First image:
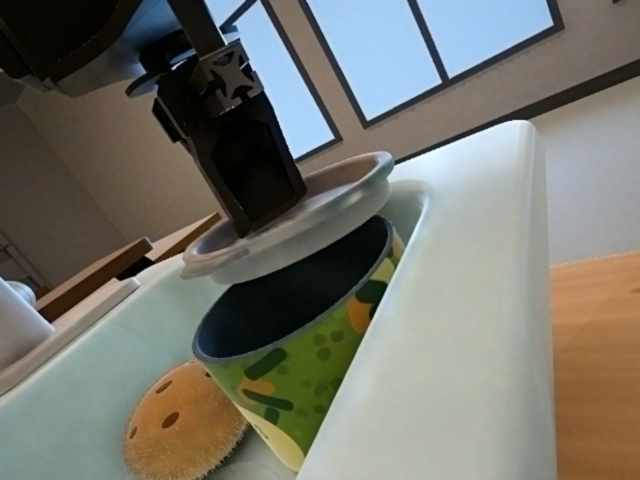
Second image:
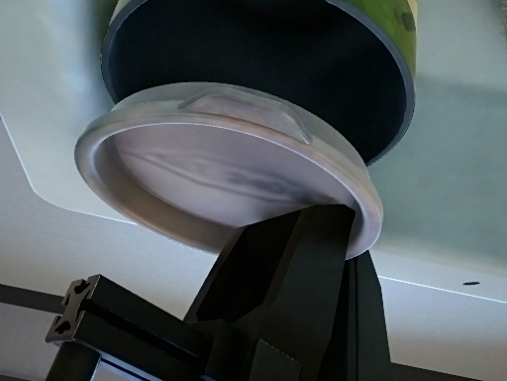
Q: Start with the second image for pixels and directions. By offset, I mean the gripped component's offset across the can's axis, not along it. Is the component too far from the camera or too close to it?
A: Too far from the camera, by 13.0 mm.

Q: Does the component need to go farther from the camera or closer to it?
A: Closer to the camera, by 13.0 mm.

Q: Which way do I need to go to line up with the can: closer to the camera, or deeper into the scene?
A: Closer to the camera.

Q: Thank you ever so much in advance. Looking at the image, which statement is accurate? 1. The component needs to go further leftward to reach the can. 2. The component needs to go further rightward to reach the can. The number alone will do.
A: 2

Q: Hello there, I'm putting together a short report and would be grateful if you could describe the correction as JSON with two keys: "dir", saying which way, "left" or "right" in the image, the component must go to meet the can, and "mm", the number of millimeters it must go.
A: {"dir": "right", "mm": 0.7}

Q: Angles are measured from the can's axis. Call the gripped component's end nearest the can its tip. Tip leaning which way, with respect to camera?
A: Toward the camera.

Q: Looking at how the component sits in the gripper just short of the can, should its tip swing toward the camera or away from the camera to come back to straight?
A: Its tip should swing 4° away from the camera.

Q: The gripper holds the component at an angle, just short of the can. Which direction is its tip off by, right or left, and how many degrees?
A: Right, 3 degrees
